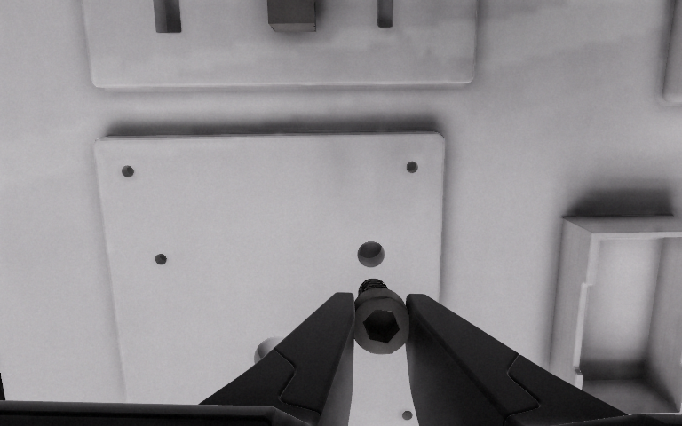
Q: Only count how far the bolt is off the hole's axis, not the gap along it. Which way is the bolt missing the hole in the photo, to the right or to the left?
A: It's missing it to the left.

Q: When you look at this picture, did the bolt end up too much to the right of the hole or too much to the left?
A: left

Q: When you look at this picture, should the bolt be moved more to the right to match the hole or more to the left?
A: right

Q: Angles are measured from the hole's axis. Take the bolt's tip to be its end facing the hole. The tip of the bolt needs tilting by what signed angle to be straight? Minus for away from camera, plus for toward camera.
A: +9°
